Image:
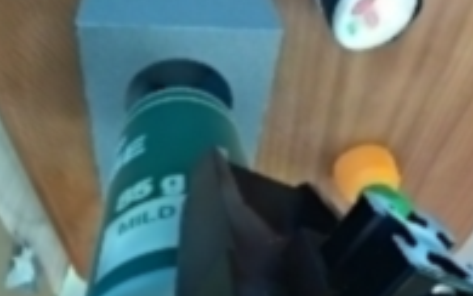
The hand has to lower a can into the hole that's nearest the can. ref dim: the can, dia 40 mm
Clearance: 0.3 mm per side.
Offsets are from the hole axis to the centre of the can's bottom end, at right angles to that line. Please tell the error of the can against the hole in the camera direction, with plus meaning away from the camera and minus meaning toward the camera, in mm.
-2 mm

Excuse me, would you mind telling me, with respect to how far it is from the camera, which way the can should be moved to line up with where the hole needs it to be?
Farther from the camera

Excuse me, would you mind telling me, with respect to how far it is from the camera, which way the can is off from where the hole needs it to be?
Too near the camera

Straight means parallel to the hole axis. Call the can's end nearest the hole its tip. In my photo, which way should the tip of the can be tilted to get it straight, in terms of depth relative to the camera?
Toward the camera

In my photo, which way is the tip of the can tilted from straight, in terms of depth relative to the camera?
Away from the camera
